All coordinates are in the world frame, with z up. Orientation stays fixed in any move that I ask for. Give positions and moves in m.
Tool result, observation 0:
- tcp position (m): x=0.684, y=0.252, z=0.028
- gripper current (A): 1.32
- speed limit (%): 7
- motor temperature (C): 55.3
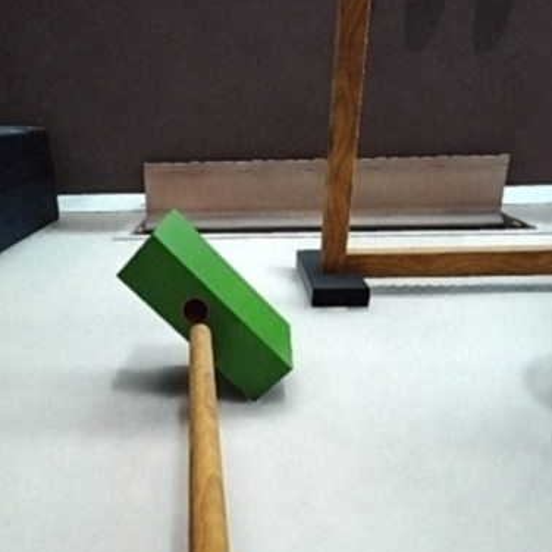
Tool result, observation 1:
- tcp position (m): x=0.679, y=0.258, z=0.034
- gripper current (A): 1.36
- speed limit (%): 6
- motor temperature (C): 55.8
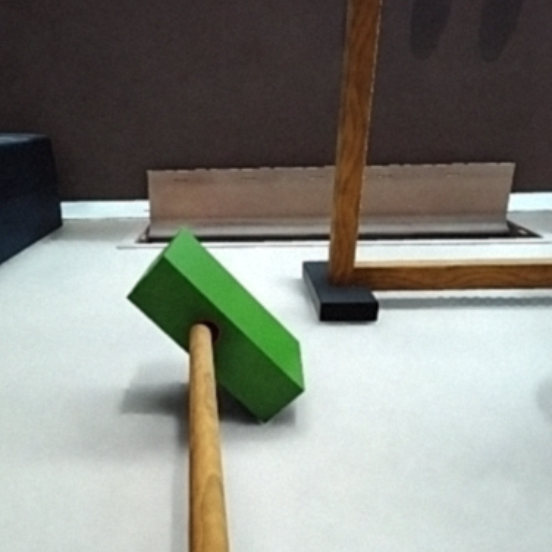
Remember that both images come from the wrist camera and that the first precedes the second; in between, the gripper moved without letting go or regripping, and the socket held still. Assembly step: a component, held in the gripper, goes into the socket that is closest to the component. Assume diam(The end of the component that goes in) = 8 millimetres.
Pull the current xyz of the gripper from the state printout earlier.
x=0.679, y=0.258, z=0.034
